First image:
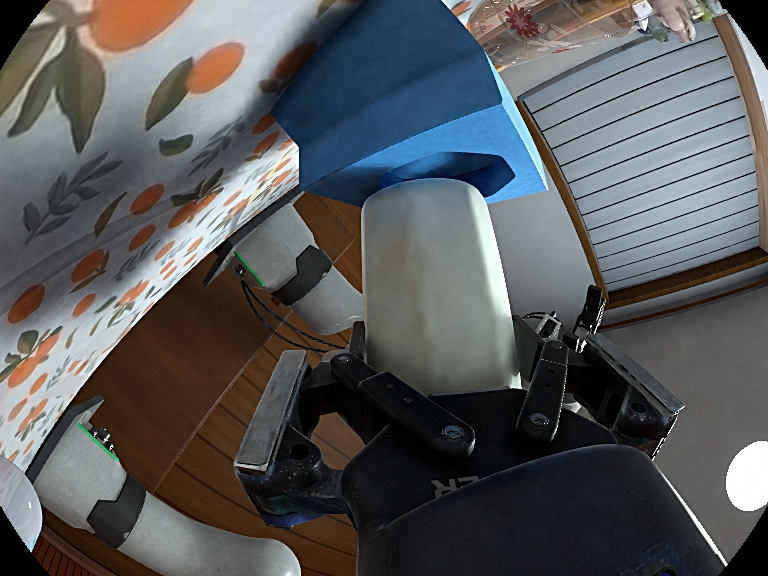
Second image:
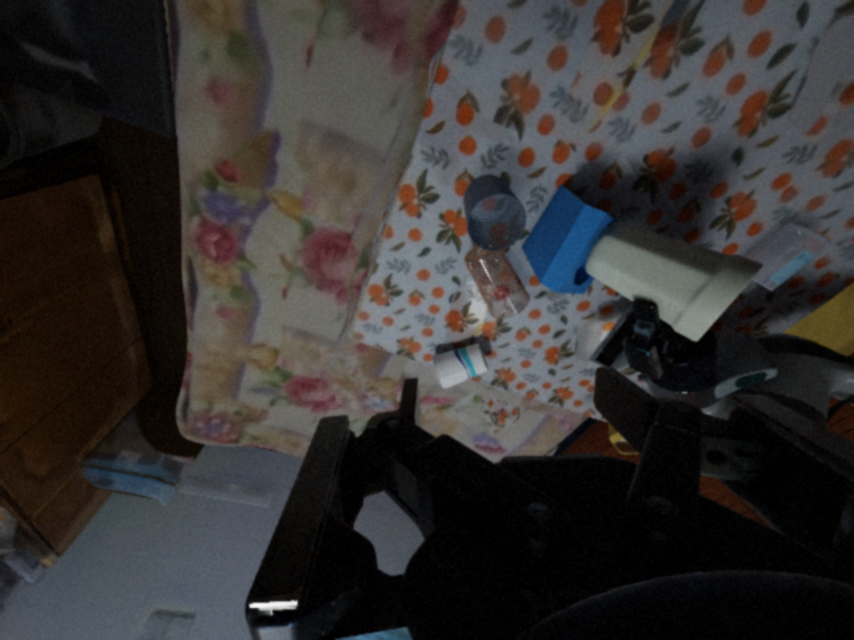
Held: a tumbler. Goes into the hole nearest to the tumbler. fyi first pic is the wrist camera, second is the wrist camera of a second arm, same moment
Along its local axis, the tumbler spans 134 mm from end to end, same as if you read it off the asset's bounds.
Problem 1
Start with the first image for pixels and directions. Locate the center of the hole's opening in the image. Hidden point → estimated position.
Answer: (446, 184)

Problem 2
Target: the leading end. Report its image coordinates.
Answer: (421, 200)

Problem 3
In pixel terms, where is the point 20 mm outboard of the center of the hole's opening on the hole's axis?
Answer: (452, 221)

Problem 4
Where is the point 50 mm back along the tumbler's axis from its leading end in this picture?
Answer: (432, 291)

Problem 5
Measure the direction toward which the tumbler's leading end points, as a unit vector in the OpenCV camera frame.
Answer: [-0.10, -0.99, 0.07]

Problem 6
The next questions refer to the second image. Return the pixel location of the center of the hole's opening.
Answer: (592, 261)

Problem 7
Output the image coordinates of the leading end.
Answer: (601, 247)

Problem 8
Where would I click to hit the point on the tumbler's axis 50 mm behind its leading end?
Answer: (643, 266)

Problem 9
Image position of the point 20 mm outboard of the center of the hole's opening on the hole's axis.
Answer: (607, 268)

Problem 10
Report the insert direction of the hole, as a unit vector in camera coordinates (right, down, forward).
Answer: [-0.63, -0.54, 0.56]

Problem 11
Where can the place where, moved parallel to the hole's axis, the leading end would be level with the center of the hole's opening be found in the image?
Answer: (599, 247)

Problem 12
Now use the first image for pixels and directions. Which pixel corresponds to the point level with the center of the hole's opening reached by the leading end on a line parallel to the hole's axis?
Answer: (420, 196)

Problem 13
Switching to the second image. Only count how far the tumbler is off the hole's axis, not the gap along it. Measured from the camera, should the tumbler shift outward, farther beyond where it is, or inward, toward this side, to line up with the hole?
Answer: Outward

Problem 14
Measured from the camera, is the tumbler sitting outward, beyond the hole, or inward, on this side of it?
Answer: Inward

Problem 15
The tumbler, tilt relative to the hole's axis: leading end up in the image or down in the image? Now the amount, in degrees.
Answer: 0°

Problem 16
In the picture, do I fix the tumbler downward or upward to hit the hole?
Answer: Fix it downward in the picture.

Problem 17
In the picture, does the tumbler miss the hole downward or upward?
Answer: It misses upward in the picture.

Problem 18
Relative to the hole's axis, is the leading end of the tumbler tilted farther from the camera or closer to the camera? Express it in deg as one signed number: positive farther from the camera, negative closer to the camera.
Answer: 0

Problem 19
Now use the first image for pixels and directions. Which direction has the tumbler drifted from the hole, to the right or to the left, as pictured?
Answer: It has drifted to the left.
